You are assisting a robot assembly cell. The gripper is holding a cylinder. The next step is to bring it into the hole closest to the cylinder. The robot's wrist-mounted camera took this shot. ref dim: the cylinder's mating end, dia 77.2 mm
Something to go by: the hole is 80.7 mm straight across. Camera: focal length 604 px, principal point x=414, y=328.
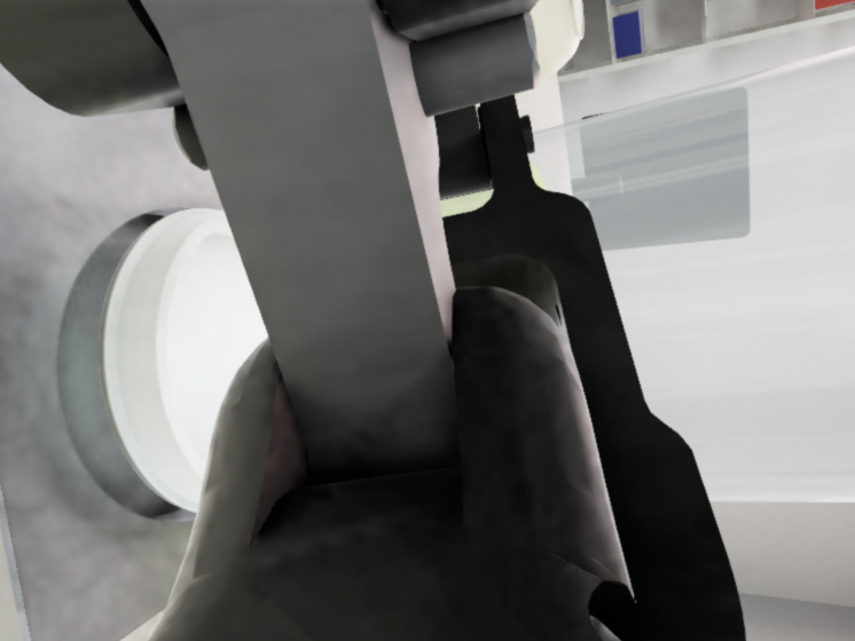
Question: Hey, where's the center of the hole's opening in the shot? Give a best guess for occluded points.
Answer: x=203, y=362
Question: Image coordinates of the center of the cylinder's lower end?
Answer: x=223, y=359
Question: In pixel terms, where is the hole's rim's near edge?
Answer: x=55, y=367
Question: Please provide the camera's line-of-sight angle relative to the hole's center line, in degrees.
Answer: 45 degrees
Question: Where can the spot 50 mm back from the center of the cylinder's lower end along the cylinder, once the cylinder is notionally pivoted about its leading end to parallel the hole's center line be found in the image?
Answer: x=394, y=353
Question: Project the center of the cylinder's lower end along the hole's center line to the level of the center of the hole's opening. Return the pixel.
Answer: x=205, y=359
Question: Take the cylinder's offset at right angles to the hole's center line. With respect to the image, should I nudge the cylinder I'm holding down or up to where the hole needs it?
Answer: down
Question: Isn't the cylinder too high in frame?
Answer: Yes
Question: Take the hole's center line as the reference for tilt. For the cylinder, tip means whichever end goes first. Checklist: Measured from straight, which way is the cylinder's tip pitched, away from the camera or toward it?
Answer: The tip is pitched 4° toward the camera.
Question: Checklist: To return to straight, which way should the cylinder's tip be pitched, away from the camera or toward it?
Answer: The tip should be pitched 4° away from the camera.
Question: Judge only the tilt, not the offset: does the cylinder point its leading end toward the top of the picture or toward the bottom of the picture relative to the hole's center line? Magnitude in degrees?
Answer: down, 3 degrees
